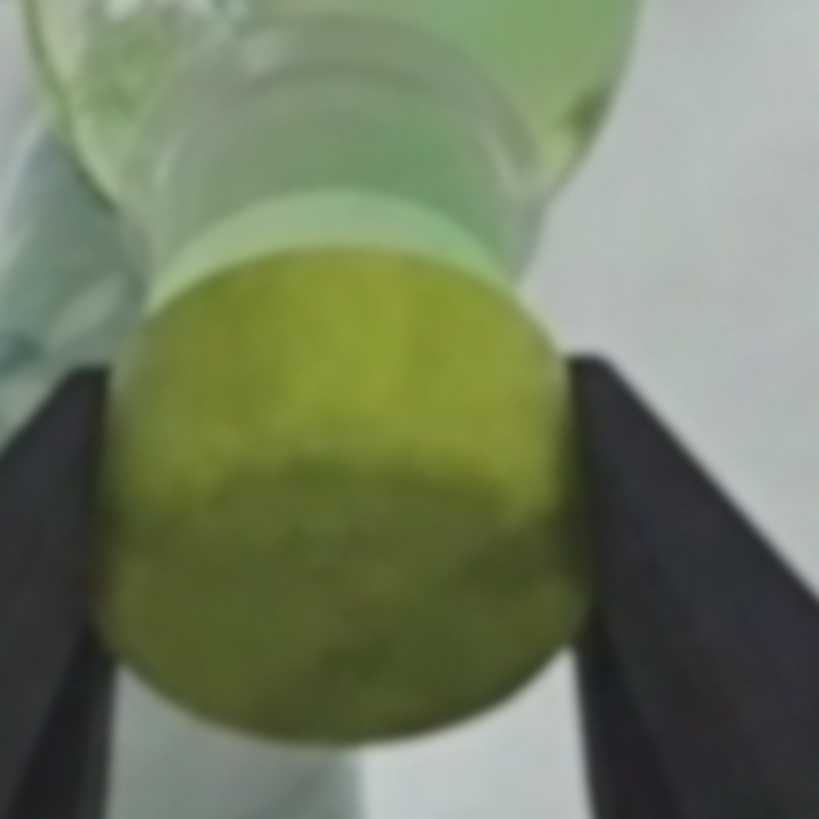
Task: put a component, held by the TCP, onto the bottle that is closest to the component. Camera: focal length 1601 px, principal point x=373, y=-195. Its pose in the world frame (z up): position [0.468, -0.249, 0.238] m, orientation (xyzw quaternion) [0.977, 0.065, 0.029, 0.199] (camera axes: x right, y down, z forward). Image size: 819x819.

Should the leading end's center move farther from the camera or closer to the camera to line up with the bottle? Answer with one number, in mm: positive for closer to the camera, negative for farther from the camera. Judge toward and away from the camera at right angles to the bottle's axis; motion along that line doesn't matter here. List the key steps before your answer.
Leading end at x=340, y=416, bottle at x=334, y=348
Gap along the axis ≈ 4.3 mm
Pushed straight on, it lands at x=339, y=368
Its miss has a component of 20.0 px farther from the camera
Scale that way ≈ 11.63 px/mm
Offset = 20.0 / 11.63 = 1.7 mm
Answer: 1.7
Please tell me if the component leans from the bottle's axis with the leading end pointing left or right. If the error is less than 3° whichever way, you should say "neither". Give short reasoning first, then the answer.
Leading end at x=340, y=416
10 mm back along its center line: x=340, y=553
If it were straight, that would be at x=342, y=541
The difference has a component of 2.8 px left
At about 16.79 px/mm, that's 2.8 / 16.79 = 0.2 mm
Its back end leans asin(0.2 / 10) = 1° that way, so its leading end points right
Answer: neither
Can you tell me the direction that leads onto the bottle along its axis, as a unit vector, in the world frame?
[0.00, 0.00, -1.00]
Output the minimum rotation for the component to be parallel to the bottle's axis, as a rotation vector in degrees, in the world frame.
[-6, 0, 0]
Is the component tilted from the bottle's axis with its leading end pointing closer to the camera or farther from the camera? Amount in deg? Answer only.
6° closer
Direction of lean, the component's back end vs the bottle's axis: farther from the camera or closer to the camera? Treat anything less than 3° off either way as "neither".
farther
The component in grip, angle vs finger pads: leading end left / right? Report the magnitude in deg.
1° right
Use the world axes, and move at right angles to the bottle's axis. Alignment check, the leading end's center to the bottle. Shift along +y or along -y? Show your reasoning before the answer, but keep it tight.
Move right ≈ -0.3 mm, along [0.99, 0.14, 0.00]
Move farther from the camera ≈ -1.7 mm, along [0.14, -0.99, 0.00]
y: -0.3 × 0.14 + -1.7 × -0.99 = 1.6 mm
Answer: +y
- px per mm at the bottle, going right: 14.9
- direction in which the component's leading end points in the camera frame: [-0.02, -0.49, 0.87]
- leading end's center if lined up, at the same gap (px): x=335, y=396
